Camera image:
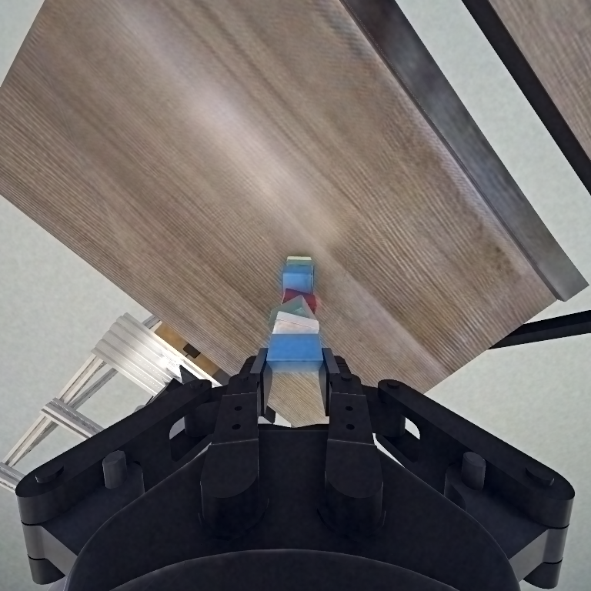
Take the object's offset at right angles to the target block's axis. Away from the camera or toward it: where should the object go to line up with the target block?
Away from it

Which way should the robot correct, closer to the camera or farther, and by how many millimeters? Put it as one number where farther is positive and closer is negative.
+2.2 mm

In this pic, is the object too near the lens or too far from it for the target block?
Too near

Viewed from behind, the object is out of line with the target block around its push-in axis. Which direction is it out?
Counterclockwise

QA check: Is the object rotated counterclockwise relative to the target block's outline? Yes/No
Yes

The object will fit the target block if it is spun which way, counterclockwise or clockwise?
clockwise

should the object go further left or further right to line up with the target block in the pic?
further left

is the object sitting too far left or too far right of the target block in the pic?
too far right

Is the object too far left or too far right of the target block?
right
